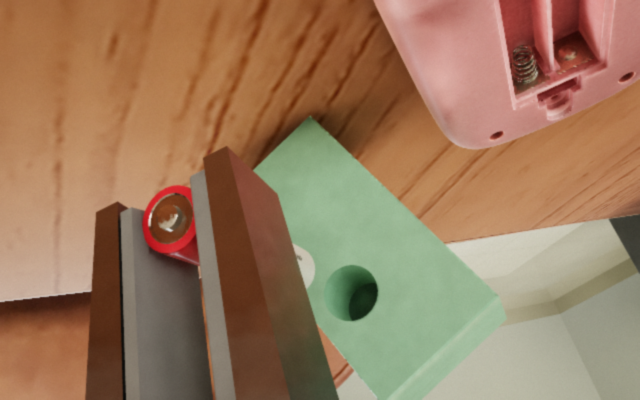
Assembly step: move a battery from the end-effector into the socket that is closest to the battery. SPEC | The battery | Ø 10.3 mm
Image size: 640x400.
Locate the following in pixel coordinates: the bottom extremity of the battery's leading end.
x=293, y=296
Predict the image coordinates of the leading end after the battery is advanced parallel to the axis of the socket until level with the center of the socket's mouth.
x=342, y=301
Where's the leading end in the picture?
x=293, y=271
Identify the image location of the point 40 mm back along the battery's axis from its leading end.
x=183, y=223
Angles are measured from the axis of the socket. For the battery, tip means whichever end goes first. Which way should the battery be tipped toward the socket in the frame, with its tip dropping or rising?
dropping
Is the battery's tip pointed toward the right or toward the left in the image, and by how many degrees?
Toward the right, 2°
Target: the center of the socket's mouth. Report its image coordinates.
x=350, y=292
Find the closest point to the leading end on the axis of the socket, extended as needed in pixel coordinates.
x=303, y=261
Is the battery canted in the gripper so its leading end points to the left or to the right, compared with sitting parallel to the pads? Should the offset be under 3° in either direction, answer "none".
none
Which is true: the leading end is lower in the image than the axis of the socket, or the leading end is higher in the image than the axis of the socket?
lower
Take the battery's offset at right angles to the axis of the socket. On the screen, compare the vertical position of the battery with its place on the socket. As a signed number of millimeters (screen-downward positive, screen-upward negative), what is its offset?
+2.0 mm
